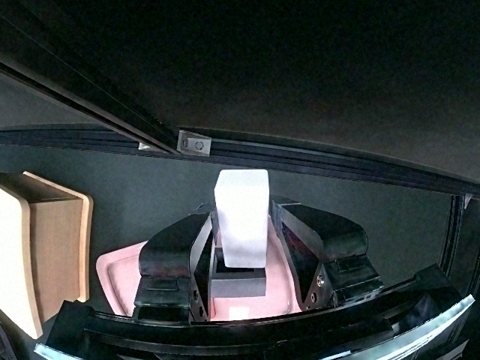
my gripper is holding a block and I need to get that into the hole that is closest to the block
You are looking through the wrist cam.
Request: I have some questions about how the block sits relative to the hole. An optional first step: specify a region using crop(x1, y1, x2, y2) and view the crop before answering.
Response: crop(160, 140, 320, 300)
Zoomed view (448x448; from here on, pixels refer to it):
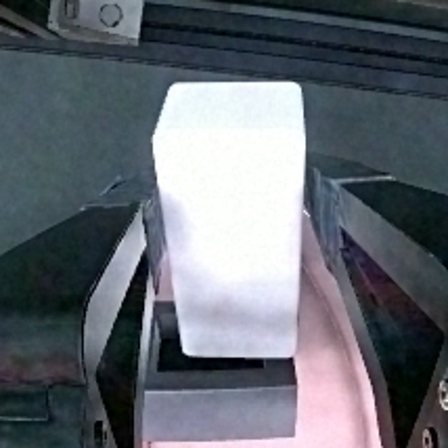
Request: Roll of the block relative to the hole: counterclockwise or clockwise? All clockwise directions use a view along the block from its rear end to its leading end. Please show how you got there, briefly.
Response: Across its leading end, its midline runs from (188, 325) to (295, 327)
Matched to the hole, that would run from (188, 329) to (294, 323)
So it's rolled about 5° clockwise
So: clockwise
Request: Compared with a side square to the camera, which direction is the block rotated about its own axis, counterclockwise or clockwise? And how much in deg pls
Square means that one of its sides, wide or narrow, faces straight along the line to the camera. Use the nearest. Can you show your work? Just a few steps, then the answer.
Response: Across its leading end, its midline runs from (188, 325) to (295, 327)
Square to the camera, that would run from (188, 328) to (295, 323)
So it's rolled about 5° clockwise
So: 5° clockwise
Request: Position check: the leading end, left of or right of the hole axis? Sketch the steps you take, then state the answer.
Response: Leading end at (241, 326), hole at (208, 340)
Gap along the axis ≈ 4.5 mm
Pushed straight in, it lands at (241, 338)
Its miss has a component of 33.7 px right
Scale that way ≈ 3.44 px/mm
Offset = 33.7 / 3.44 = 9.8 mm
So: right
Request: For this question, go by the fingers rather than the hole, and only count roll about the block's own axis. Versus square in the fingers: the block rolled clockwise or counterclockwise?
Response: clockwise
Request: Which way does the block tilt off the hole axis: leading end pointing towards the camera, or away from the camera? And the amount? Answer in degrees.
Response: 7° away
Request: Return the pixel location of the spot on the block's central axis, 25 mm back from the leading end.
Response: (238, 265)
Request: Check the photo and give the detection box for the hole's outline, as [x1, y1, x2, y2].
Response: [150, 310, 266, 371]
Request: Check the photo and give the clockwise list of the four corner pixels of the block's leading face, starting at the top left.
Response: (192, 295), (294, 296), (295, 360), (183, 358)
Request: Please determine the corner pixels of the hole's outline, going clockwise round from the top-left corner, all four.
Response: (156, 313), (260, 310), (266, 368), (150, 371)
